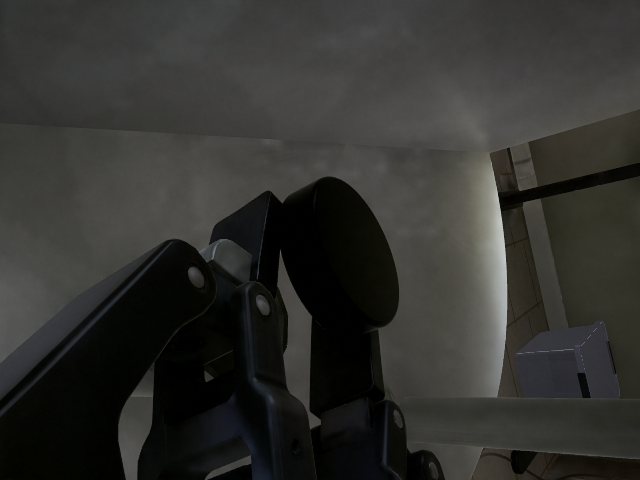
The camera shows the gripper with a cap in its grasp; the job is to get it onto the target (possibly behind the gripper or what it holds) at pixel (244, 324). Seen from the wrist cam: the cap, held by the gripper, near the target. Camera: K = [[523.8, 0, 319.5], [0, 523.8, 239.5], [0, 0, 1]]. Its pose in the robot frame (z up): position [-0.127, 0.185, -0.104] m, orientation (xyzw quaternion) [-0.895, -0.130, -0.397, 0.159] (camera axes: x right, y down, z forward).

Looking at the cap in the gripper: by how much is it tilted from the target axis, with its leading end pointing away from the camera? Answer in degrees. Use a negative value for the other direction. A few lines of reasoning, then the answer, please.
Leading end at x=326, y=263
10 mm back along its center line: x=355, y=250
If it were straight, that would be at x=353, y=257
The difference has a component of 3.8 px away from the camera
At about 2.11 px/mm, that's 3.8 / 2.11 = 1.8 mm
Its tail end leans asin(1.8 / 10) = 10° that way, so its leading end points toward the camera
=> -10
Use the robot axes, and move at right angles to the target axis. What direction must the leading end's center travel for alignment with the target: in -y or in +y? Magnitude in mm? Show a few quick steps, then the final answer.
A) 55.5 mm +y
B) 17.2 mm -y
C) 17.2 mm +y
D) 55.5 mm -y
Move down in the image ≈ 14.3 mm, along [0.39, -0.92, 0.00]
Move away from the camera ≈ -10.4 mm, along [0.92, 0.39, 0.00]
y: 14.3 × -0.92 + -10.4 × 0.39 = -17.2 mm
=> B
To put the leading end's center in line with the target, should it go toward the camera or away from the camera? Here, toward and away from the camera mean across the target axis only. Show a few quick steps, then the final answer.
Leading end at x=326, y=263, target at x=244, y=324
Gap along the axis ≈ 27.8 mm
Pushed straight on, it lands at x=261, y=276
Its miss has a component of 24.5 px away from the camera
Scale that way ≈ 2.36 px/mm
Offset = 24.5 / 2.36 = 10.4 mm
=> Toward
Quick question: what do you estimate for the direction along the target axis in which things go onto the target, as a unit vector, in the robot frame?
[0.00, 0.00, -1.00]
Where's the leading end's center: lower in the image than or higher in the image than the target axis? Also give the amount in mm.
14.3 mm higher
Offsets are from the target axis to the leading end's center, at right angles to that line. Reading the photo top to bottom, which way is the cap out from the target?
Toward the top
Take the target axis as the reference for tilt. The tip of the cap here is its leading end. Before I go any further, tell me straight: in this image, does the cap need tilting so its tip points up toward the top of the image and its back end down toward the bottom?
Yes
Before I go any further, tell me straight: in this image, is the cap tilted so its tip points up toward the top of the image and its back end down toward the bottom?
No
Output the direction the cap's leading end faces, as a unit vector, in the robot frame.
[-0.09, -0.25, -0.96]
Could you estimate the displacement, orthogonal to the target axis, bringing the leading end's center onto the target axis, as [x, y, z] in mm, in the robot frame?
[-3.9, -17.2, 0.0]
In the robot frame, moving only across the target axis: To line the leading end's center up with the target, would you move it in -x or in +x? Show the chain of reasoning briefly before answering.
Move down in the image ≈ 14.3 mm, along [0.39, -0.92, 0.00]
Move away from the camera ≈ -10.4 mm, along [0.92, 0.39, 0.00]
x: 14.3 × 0.39 + -10.4 × 0.92 = -4.0 mm
=> -x
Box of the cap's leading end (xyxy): [277, 191, 367, 339]
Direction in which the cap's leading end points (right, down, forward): [-0.81, 0.37, 0.46]
